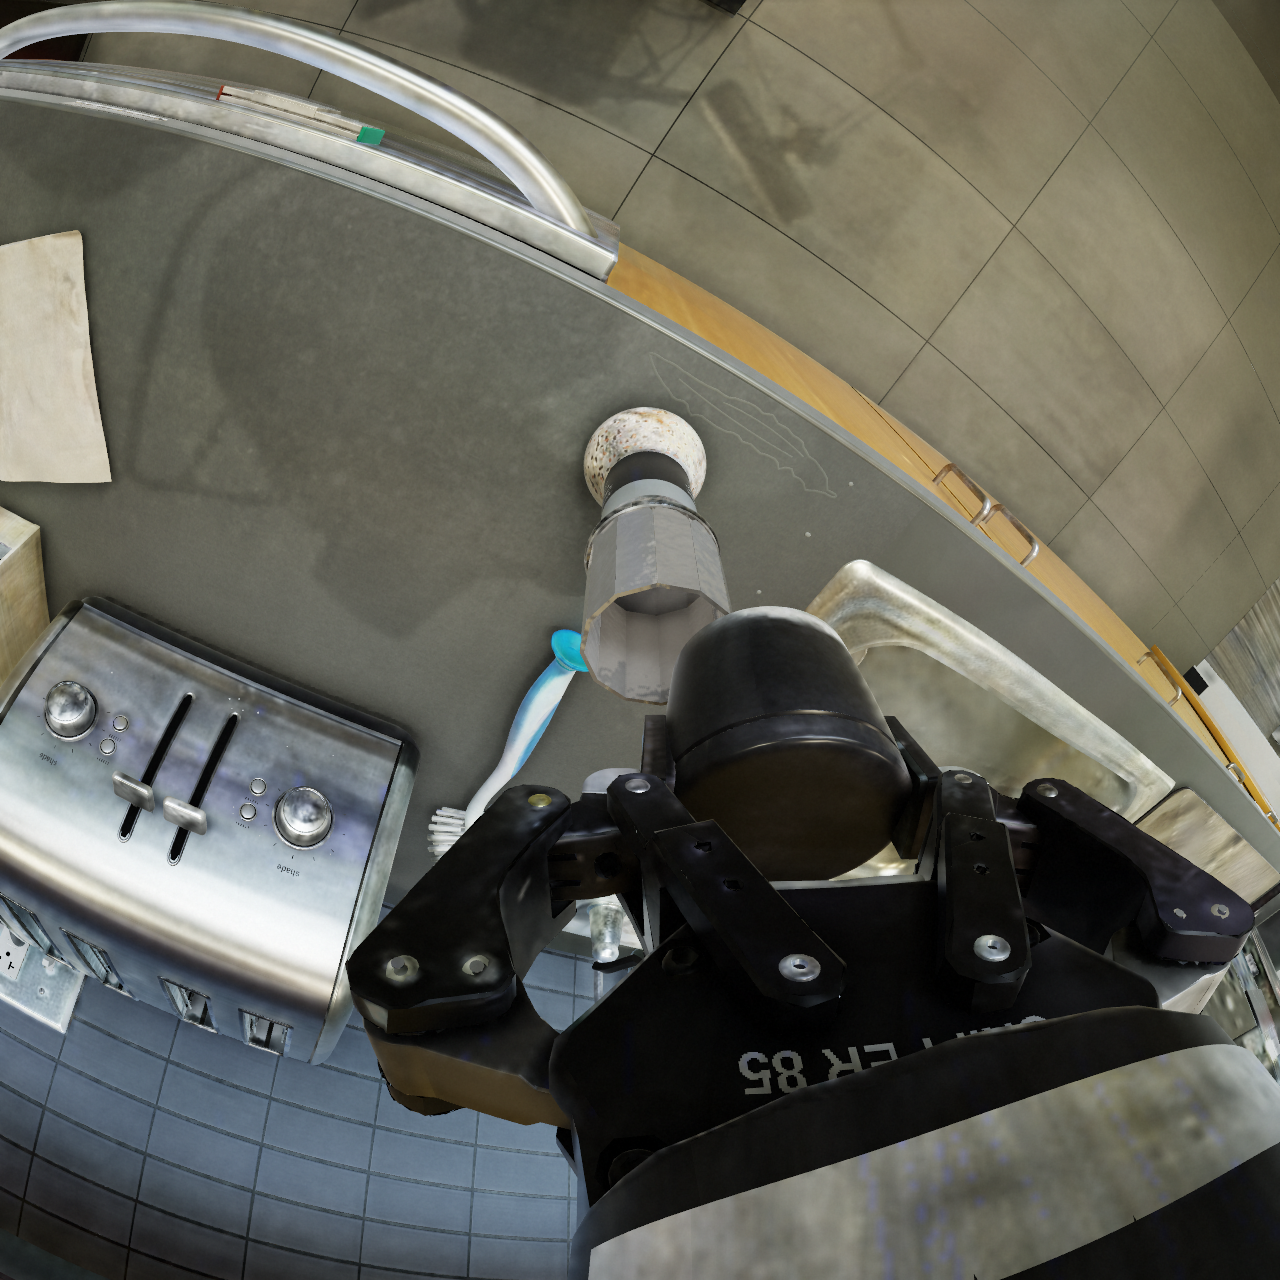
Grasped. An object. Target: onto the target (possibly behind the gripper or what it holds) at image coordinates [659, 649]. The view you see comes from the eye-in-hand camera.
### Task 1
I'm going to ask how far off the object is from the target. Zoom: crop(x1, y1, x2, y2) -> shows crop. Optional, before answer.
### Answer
crop(460, 330, 980, 850)
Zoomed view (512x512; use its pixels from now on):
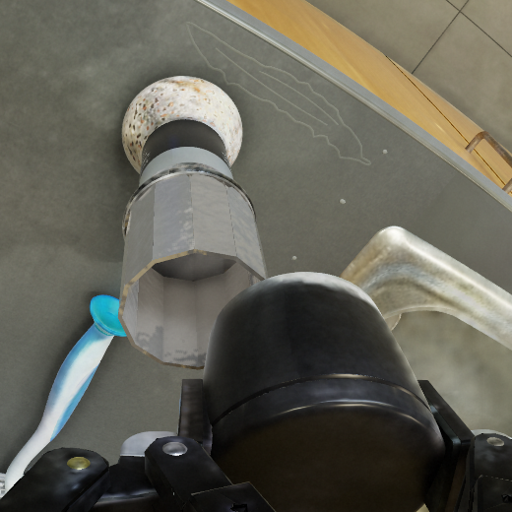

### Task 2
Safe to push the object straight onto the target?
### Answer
No. Tilt the object's rear end 3 deg to the right, pivoting on its leading end. Shift the object 28.4 mm to the left and 2.8 mm away from the viewer. Then guide it straight on.

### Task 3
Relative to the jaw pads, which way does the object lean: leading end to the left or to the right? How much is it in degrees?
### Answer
0 deg

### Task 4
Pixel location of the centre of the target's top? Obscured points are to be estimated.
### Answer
[196, 314]

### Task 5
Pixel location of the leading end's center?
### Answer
[296, 342]

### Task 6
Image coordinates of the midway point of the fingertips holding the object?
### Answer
[302, 408]

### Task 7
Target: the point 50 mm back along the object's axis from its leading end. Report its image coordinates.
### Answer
[318, 486]

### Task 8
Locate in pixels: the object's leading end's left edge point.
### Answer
[209, 352]

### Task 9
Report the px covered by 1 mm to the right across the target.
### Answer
3.2

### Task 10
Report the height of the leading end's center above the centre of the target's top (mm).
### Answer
22.2 mm

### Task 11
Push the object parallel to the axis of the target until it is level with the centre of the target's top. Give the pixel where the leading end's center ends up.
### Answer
[285, 293]
